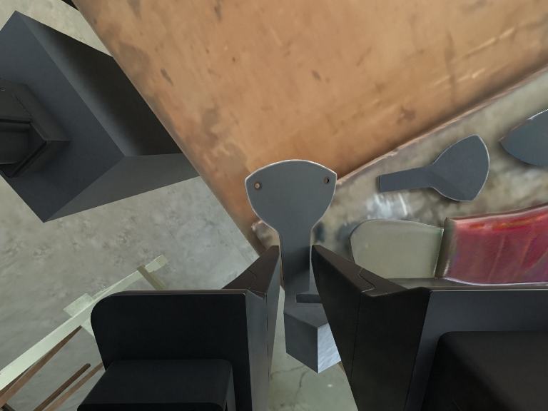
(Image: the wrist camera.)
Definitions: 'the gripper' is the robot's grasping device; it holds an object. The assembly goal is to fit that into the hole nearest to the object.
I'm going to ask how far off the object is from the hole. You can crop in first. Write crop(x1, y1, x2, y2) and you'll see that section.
crop(230, 180, 380, 330)
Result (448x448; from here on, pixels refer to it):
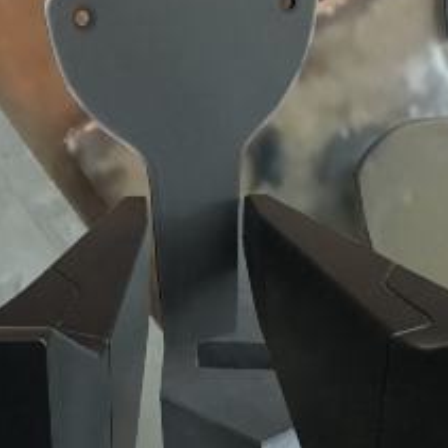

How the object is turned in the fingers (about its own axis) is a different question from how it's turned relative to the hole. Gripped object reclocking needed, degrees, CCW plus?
-16°

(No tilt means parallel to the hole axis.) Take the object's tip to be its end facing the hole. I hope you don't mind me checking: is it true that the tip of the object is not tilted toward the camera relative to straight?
No

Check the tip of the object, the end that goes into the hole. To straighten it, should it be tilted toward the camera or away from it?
Away from it

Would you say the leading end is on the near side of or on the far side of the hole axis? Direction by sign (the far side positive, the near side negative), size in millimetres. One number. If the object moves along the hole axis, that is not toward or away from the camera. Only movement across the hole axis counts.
-3

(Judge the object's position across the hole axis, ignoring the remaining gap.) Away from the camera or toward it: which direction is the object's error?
Toward the camera.

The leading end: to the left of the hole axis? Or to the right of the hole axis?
Left

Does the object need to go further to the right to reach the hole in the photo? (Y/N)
Y

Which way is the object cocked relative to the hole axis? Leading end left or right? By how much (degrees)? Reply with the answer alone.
0°

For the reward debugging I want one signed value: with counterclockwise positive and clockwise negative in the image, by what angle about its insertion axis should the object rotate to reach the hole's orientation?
-23°

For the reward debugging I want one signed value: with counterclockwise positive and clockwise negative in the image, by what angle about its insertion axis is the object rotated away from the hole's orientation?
23°

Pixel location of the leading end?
[200, 340]

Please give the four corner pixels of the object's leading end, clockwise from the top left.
[164, 347], [234, 330], [237, 334], [166, 351]

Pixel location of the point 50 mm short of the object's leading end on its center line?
[190, 79]

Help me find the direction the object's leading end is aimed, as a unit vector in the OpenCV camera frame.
[0.06, 0.98, 0.20]

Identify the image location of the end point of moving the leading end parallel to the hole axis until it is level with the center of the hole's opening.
[201, 364]

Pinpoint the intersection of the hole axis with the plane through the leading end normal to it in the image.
[251, 332]
